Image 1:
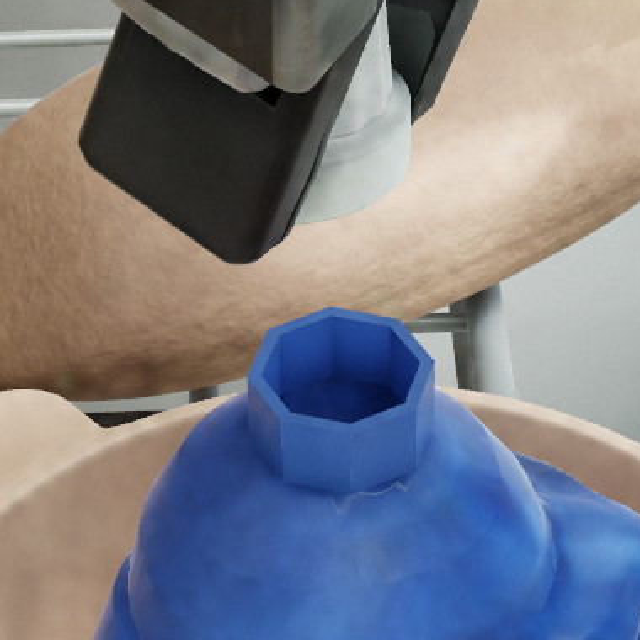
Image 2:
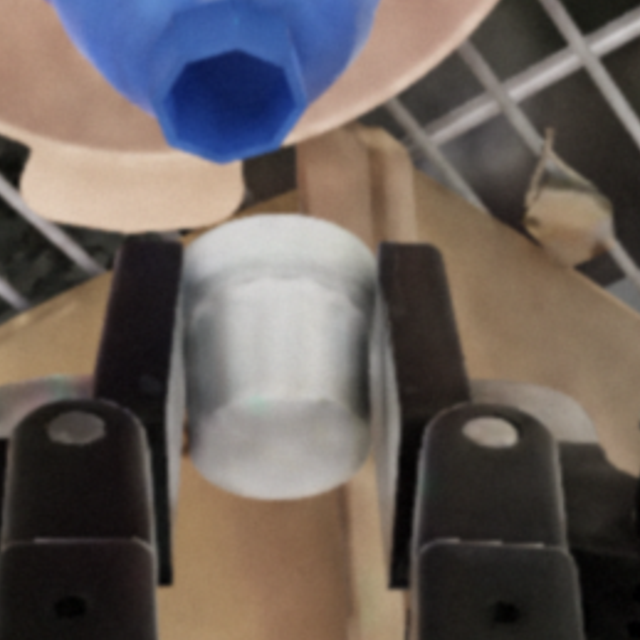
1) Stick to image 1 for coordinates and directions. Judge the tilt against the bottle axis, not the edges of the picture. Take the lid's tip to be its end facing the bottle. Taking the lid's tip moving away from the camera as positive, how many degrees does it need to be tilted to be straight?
6°
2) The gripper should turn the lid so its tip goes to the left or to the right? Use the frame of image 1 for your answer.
So the tip goes to the left.
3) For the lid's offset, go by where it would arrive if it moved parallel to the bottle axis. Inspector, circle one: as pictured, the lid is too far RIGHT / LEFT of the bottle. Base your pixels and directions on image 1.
Left
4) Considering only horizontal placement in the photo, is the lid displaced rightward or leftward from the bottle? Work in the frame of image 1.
It's displaced leftward.
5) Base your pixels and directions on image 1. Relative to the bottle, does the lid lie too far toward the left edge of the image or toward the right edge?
It lies too far toward the left edge.
